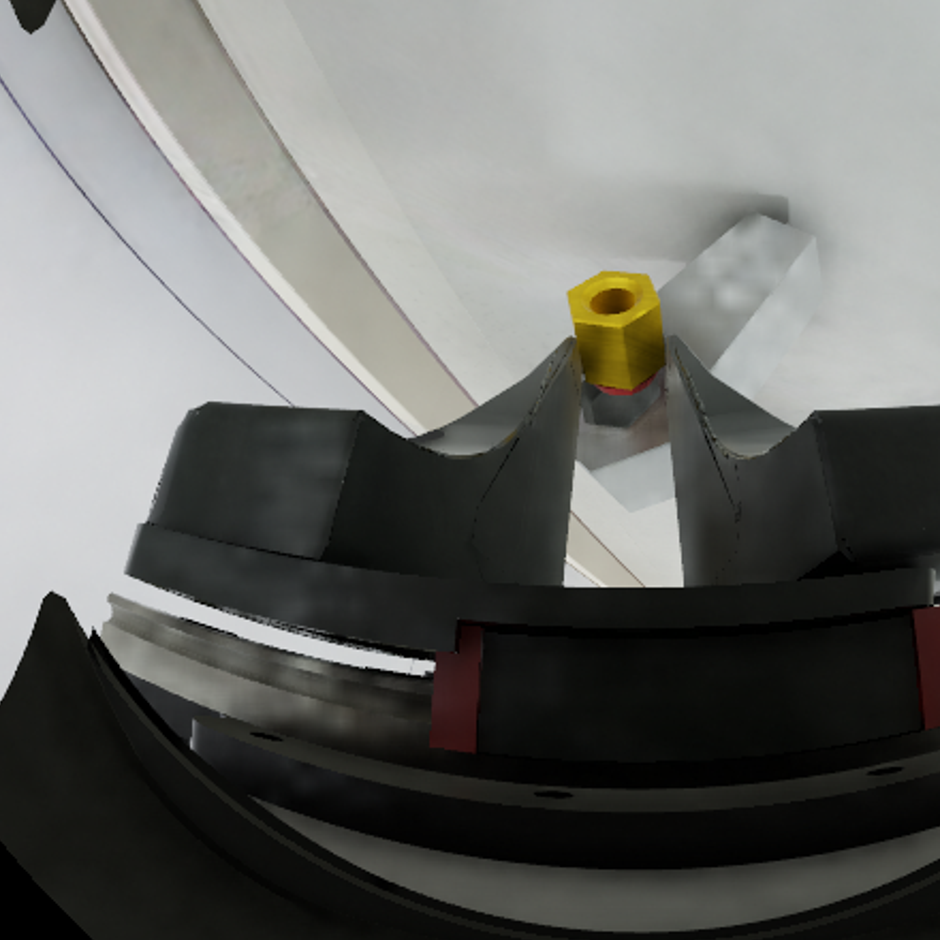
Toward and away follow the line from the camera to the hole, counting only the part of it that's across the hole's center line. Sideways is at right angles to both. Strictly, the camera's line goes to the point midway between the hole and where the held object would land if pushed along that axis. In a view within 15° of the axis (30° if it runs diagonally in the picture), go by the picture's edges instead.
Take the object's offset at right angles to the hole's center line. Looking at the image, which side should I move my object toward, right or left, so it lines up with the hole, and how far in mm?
Left, 4.2 mm
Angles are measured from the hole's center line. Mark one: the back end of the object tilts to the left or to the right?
right
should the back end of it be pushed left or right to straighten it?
left
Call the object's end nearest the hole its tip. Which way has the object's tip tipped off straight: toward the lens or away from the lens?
Toward the lens, by 3°.
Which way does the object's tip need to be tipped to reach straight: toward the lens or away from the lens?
Away from the lens, by 3°.
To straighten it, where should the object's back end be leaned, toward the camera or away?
It should be leaned toward the camera.
